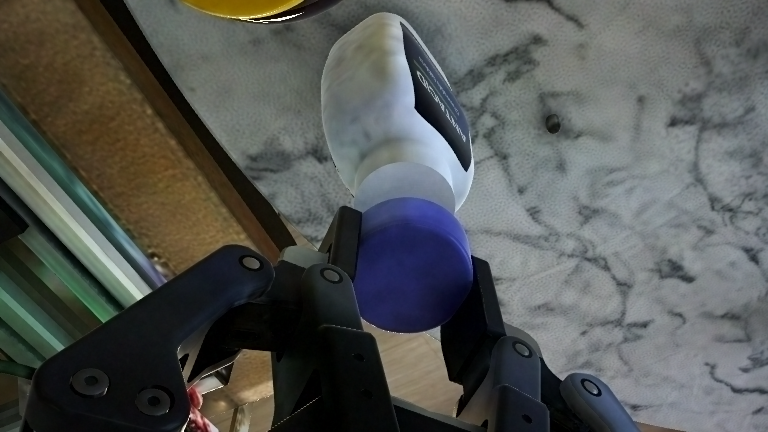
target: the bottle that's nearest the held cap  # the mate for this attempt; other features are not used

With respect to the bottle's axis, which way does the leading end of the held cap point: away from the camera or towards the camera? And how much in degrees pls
away, 6.3°
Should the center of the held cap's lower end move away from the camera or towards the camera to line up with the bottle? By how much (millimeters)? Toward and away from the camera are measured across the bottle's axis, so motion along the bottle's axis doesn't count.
towards, 2 mm
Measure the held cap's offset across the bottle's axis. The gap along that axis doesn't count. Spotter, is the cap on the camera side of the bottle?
No
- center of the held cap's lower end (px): (406, 254)
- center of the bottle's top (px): (404, 207)
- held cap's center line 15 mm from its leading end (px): (407, 281)
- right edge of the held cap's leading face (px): (470, 250)
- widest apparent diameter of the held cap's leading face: 125 px
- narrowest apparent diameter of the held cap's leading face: 110 px
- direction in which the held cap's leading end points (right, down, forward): [0.01, -0.46, 0.89]
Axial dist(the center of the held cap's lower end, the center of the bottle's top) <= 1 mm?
no
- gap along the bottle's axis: 24 mm
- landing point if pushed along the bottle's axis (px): (403, 212)
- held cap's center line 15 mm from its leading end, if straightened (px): (408, 285)
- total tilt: 6.3°
